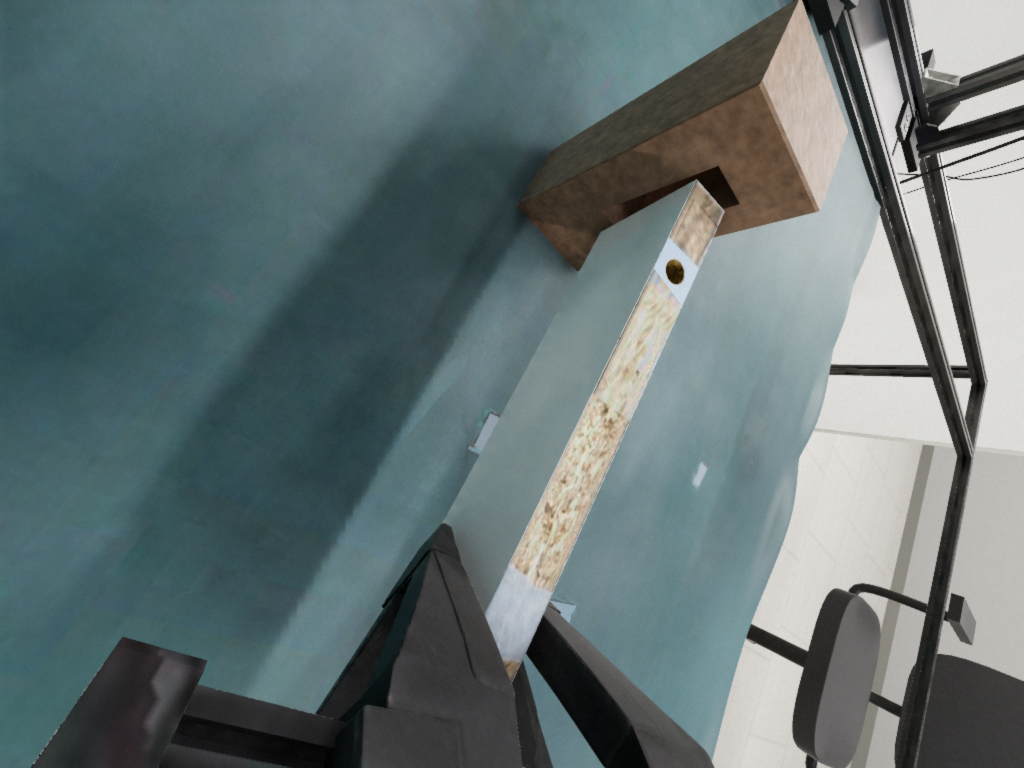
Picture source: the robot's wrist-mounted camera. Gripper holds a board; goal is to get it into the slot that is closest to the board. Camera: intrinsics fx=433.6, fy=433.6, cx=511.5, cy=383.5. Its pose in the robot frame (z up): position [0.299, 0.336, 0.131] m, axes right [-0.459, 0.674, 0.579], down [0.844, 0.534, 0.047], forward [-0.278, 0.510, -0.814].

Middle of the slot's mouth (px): (664, 207)
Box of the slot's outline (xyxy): [602, 165, 739, 238]
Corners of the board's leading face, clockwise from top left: (600, 232), (696, 179), (724, 211), (625, 255)
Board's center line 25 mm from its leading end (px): (631, 271)
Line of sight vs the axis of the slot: 46°
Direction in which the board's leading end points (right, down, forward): [0.46, -0.85, 0.26]
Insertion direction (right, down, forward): [0.46, -0.84, 0.28]
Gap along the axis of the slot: 6.9 mm
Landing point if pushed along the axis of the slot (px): (661, 210)
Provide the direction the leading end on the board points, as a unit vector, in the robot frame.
[-1.00, -0.01, 0.01]
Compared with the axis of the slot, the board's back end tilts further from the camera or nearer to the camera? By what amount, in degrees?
1° further
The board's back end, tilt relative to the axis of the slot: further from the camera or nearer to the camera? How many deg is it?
1° further
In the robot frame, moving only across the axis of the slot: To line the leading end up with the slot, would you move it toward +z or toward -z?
+z
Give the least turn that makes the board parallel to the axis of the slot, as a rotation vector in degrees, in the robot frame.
[0, -1, 0]
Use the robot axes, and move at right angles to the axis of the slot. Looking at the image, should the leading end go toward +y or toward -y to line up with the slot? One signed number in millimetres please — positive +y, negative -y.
-0.9
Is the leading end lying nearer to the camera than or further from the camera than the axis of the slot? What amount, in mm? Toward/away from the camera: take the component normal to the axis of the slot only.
1.9 mm further
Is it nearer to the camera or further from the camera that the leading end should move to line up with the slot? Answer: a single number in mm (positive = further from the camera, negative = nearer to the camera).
-1.9
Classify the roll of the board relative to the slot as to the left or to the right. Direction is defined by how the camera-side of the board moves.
Left
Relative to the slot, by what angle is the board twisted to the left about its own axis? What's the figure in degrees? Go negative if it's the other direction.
9
